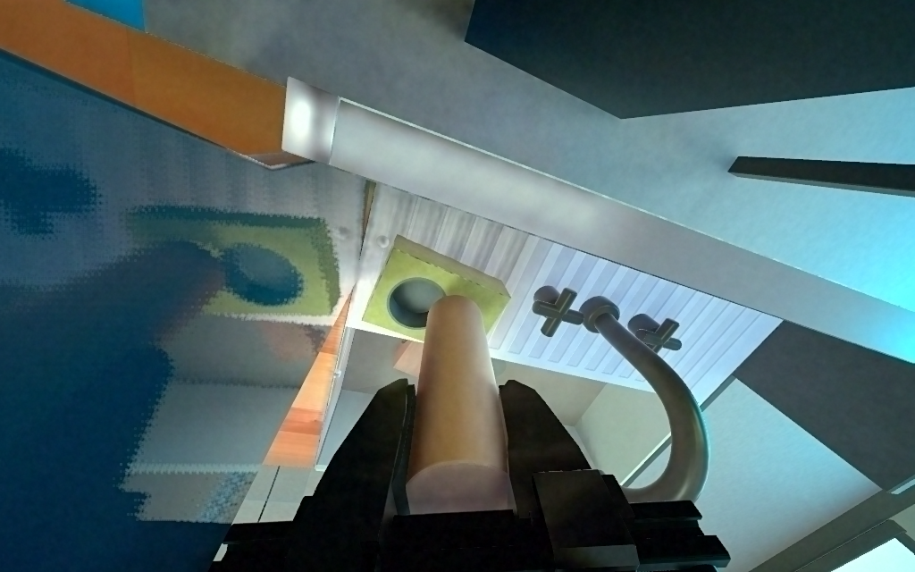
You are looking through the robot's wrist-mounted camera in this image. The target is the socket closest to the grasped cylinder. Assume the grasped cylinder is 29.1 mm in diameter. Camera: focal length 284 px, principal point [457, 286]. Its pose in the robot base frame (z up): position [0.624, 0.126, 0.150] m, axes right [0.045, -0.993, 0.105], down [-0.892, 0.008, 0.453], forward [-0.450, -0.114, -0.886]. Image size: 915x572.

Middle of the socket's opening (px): [417, 304]
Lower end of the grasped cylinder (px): [454, 319]
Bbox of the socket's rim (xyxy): [389, 279, 445, 327]
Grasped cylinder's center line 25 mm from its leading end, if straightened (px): [460, 349]
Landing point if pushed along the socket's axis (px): [451, 302]

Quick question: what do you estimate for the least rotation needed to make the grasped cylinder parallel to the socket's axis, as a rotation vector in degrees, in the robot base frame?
[5, -3, 0]

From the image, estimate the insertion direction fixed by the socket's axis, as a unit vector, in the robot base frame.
[0.00, 0.00, -1.00]

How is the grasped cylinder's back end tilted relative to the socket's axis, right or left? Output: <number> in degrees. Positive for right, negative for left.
-4

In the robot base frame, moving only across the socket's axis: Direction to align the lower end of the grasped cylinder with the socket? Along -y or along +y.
+y

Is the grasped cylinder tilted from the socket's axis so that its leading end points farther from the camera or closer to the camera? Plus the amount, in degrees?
4° farther

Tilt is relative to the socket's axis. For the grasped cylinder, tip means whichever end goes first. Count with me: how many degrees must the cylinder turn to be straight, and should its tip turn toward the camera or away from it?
4 degrees, toward the camera.

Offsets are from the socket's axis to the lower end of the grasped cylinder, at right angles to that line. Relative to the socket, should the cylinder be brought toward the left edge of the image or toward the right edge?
It should be brought toward the left edge.

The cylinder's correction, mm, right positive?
-20.1 mm
